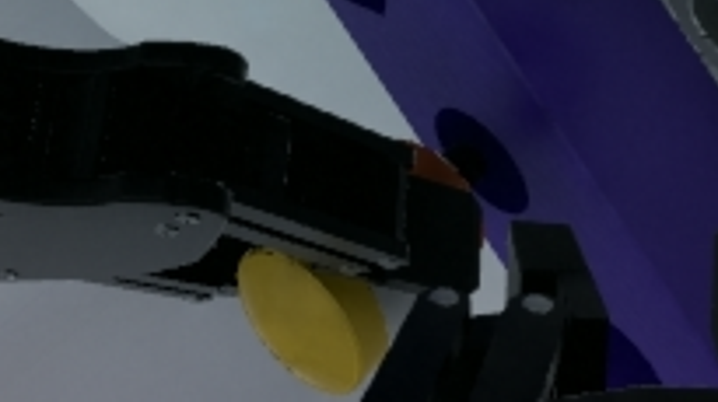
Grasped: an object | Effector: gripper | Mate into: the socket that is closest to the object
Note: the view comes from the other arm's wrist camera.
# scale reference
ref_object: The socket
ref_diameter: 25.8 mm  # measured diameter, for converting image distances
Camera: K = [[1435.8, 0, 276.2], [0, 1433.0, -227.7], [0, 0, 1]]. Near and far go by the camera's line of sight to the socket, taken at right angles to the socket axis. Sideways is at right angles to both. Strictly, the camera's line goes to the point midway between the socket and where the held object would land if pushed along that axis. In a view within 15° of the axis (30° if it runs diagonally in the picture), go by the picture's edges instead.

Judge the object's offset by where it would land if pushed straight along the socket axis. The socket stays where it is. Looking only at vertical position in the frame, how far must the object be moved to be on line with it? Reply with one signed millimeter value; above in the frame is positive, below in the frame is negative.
-1.5 mm
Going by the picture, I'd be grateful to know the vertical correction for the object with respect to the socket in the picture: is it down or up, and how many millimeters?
Down, 1.5 mm
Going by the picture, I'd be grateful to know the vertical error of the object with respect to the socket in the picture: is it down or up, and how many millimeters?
Up, 1.5 mm
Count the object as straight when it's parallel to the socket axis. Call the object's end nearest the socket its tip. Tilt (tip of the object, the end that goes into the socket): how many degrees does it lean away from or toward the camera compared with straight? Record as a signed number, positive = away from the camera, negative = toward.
13°
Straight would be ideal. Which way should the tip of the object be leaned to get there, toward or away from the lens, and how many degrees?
Toward the lens, 13°
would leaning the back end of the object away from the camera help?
yes
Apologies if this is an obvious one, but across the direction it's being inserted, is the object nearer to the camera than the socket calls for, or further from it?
nearer
